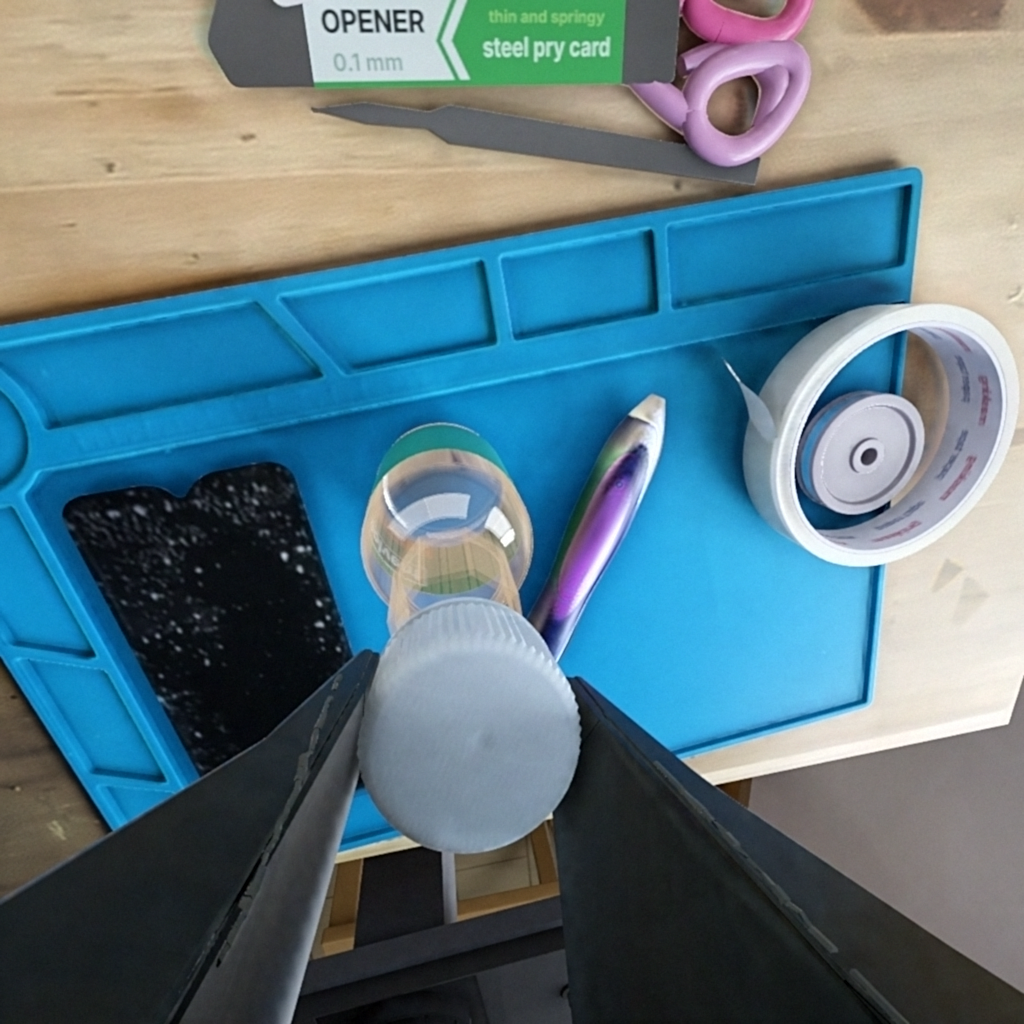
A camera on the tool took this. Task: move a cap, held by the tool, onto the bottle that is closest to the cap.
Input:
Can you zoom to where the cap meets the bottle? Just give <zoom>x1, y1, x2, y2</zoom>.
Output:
<zoom>270, 540, 640, 910</zoom>
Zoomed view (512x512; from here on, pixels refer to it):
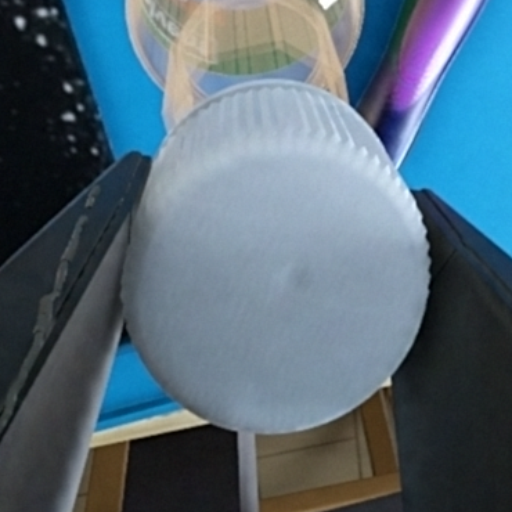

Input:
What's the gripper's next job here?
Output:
Swing the cap's back end 17° away from the camera, pivoting on its leading end. Move the cap 6 mm towards the camera. Then push it straight on.
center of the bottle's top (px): (261, 126)
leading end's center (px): (270, 199)
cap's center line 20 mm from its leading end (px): (279, 272)
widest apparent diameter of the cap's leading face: 249 px
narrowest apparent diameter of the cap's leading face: 235 px
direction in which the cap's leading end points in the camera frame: [-0.13, -0.05, 0.99]
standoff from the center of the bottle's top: 8 mm
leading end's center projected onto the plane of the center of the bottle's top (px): (266, 163)
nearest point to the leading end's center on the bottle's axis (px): (264, 160)
